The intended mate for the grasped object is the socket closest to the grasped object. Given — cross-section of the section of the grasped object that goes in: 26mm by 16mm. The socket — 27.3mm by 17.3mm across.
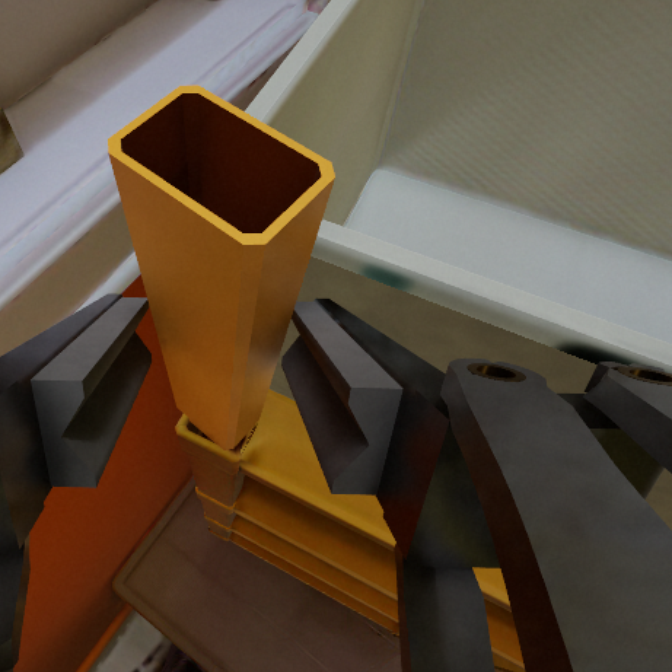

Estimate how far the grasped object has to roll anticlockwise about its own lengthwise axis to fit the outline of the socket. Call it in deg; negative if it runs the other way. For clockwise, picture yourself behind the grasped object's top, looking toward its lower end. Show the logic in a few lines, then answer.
Across its lower end, its midline runs from (197, 407) to (237, 440)
Matched to the socket, that would run from (194, 411) to (241, 435)
So it's rolled about 13° clockwise
Final answer: 13
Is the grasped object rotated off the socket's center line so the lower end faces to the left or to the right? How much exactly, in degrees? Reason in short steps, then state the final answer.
Lower end at (217, 423)
50 mm back along its center line: (217, 382)
If it were straight, that would be at (216, 377)
The difference has a component of 1.3 px to the right
At about 2.66 px/mm, that's 1.3 / 2.66 = 0.5 mm
Its top leans asin(0.5 / 50) = 1° that way, so its lower end points to the left
Final answer: 1° left
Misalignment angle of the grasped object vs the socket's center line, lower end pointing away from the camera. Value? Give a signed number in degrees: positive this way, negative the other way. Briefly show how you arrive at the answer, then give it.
Lower end at (217, 423)
50 mm back along its center line: (217, 382)
If it were straight, that would be at (216, 377)
The difference has a component of 5.2 px nearer to the camera
At about 2.39 px/mm, that's 5.2 / 2.39 = 2.2 mm
Its top leans asin(2.2 / 50) = 3° that way, so its lower end points further from the camera
Final answer: 3
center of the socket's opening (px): (216, 425)
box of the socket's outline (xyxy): [184, 400, 248, 452]
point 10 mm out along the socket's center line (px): (216, 418)
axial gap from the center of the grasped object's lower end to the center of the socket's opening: 4.0 mm
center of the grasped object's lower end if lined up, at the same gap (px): (216, 423)
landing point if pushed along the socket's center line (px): (217, 426)
